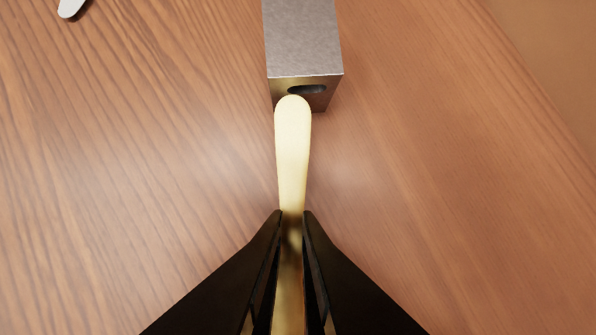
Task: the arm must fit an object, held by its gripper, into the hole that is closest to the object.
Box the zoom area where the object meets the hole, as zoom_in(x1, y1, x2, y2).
zoom_in(230, 70, 440, 280)
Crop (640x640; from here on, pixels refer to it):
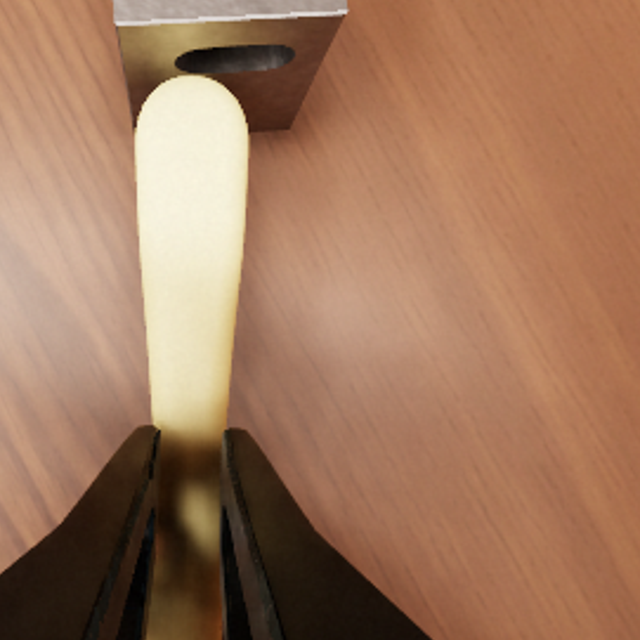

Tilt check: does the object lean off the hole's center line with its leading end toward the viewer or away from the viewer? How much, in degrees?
away, 1 deg

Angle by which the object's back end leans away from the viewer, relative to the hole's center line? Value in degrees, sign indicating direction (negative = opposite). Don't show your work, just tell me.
-1

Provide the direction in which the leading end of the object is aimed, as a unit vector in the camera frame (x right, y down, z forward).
[0.00, -0.99, 0.12]

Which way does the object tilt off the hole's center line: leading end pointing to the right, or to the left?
right

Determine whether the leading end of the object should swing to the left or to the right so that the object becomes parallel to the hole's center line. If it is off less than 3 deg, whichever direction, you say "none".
left

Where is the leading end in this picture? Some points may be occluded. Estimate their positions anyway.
(192, 78)

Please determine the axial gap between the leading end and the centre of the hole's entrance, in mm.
0.2 mm

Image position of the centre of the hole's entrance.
(235, 59)

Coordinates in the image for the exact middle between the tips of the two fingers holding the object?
(189, 455)

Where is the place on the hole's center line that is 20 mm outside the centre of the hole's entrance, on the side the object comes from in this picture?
(246, 159)

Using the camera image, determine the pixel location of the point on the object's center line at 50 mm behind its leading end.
(192, 326)

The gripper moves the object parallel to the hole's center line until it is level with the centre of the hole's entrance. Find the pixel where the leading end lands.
(192, 77)

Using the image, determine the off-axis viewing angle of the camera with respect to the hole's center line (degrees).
60 deg

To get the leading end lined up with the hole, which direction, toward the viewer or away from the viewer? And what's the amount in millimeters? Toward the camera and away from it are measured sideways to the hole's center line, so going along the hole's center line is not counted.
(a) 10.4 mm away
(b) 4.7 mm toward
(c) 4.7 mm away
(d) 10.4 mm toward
b

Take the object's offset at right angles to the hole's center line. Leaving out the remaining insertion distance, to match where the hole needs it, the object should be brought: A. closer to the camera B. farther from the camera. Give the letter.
A

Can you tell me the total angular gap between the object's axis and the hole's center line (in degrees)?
5 deg
